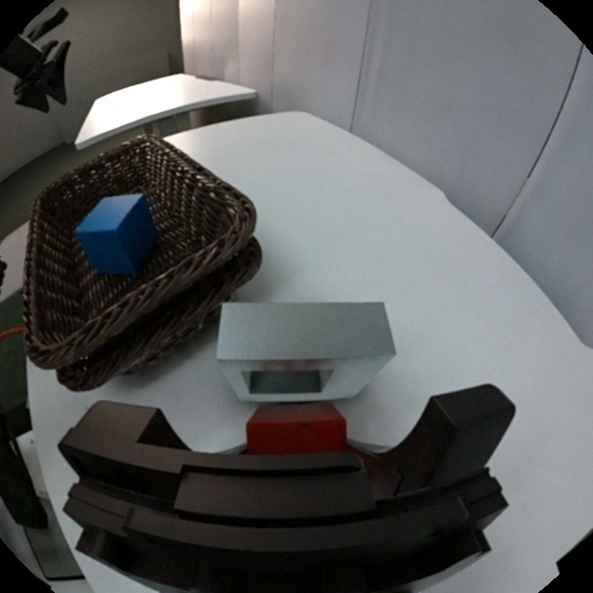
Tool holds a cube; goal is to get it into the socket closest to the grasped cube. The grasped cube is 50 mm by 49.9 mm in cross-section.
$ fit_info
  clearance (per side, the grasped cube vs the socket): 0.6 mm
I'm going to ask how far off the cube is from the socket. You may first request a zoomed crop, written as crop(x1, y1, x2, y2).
crop(210, 280, 440, 510)
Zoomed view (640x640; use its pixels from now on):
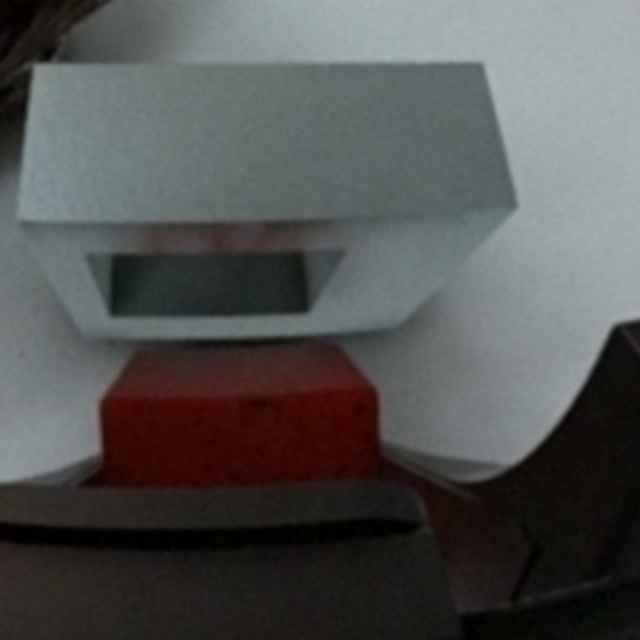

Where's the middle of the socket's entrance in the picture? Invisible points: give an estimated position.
(213, 290)

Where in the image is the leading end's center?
(237, 368)

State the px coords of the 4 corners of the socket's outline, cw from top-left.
(83, 253), (348, 248), (309, 314), (109, 317)

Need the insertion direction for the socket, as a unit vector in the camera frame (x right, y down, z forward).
[-0.05, -0.82, 0.57]

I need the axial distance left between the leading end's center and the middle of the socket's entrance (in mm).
19

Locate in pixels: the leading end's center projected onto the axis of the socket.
(216, 373)

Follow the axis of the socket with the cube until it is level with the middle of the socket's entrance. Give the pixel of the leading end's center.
(233, 282)

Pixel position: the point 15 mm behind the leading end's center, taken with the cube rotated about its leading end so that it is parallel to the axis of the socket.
(240, 439)

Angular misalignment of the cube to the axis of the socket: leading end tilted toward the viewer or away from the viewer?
toward

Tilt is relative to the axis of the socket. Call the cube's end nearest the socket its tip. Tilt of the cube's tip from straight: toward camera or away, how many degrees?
Toward, 22°

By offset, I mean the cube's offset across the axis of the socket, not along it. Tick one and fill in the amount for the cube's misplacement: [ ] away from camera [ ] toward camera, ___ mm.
Toward camera, 5 mm

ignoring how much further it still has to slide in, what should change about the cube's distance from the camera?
make it farther

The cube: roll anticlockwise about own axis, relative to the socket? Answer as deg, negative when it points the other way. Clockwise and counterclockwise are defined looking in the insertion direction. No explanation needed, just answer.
4

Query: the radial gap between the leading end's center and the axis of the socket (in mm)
7
